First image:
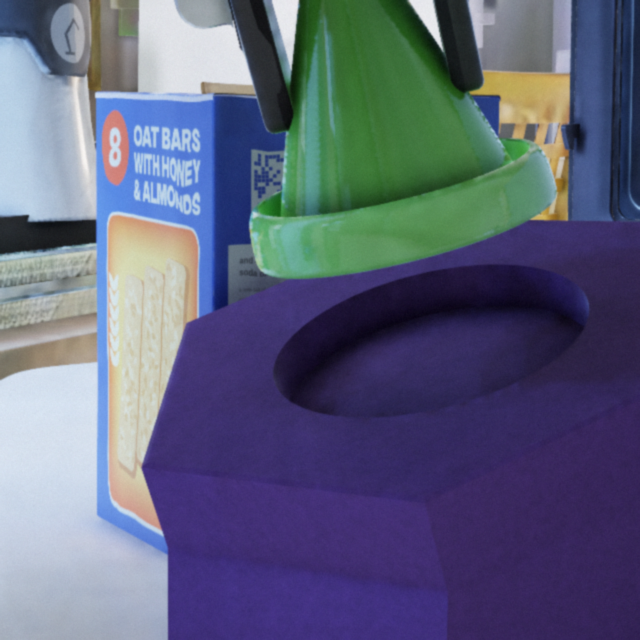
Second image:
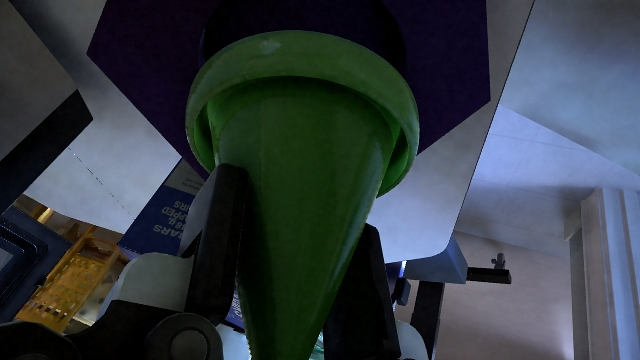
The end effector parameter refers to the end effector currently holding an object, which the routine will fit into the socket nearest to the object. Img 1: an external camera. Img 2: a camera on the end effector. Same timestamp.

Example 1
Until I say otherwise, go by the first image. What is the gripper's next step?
Swing the object's back end 11 degrees towards the camera, pivoting on its leading end. Then push it straight in.
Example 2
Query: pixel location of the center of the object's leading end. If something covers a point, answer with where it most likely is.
[407, 231]
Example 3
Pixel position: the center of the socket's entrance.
[429, 336]
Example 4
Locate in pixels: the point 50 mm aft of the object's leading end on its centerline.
[353, 17]
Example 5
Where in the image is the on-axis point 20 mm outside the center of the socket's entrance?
[410, 259]
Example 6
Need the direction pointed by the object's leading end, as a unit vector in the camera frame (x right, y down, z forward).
[0.25, 0.94, 0.22]
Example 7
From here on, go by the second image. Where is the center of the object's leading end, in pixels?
[304, 124]
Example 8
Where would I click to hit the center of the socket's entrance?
[304, 80]
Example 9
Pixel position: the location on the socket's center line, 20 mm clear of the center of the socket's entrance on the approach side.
[304, 113]
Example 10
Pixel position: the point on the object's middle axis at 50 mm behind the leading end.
[288, 278]
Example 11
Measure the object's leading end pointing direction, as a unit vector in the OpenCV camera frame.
[0.06, -0.84, 0.55]
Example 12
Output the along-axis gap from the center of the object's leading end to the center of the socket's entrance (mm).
27.3 mm
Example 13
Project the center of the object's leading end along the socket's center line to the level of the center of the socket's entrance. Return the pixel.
[303, 76]
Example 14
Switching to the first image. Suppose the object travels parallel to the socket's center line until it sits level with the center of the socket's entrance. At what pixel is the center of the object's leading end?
[433, 336]
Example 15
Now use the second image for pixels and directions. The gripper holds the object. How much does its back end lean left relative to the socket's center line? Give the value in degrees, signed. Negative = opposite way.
5
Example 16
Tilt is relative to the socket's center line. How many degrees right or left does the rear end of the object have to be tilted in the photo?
5° right.
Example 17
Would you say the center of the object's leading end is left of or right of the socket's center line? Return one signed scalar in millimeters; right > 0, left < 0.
-0.3
